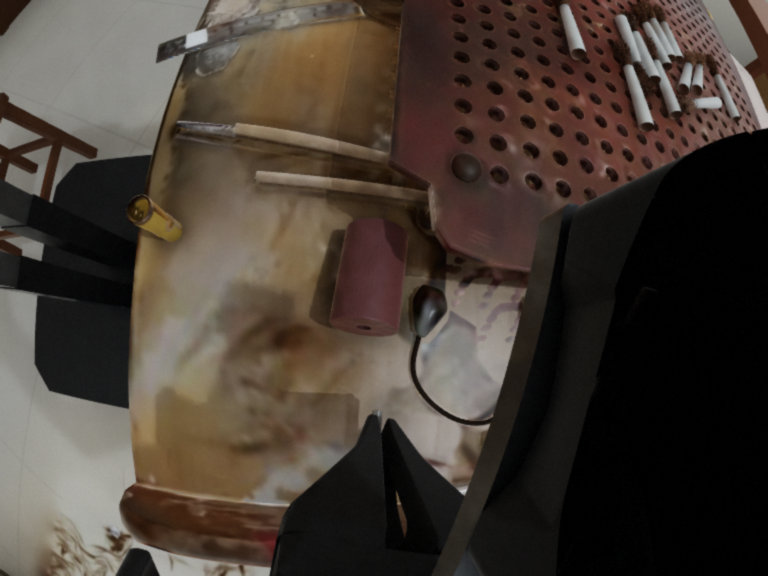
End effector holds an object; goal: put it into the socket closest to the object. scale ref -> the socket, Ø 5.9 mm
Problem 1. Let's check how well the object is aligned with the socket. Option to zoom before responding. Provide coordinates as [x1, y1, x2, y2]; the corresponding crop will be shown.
[290, 280, 430, 420]
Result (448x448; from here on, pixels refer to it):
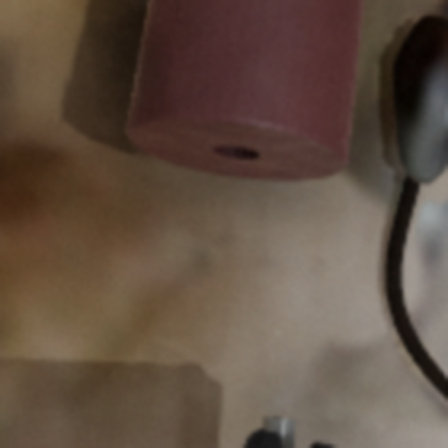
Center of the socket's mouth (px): x=236, y=152
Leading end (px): x=279, y=417
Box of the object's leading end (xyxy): [262, 416, 296, 419]
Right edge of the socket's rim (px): x=259, y=155
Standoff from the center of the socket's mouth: 31.9 mm
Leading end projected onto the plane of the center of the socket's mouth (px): x=309, y=175
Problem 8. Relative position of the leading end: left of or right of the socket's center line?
Right
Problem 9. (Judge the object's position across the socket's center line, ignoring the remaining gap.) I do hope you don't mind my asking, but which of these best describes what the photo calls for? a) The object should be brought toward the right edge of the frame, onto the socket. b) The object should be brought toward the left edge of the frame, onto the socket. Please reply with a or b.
b
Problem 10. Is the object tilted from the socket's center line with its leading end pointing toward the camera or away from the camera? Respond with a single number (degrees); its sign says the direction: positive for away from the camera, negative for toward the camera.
-3
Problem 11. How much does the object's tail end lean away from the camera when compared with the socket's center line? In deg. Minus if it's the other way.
3
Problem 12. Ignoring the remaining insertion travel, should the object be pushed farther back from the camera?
No.
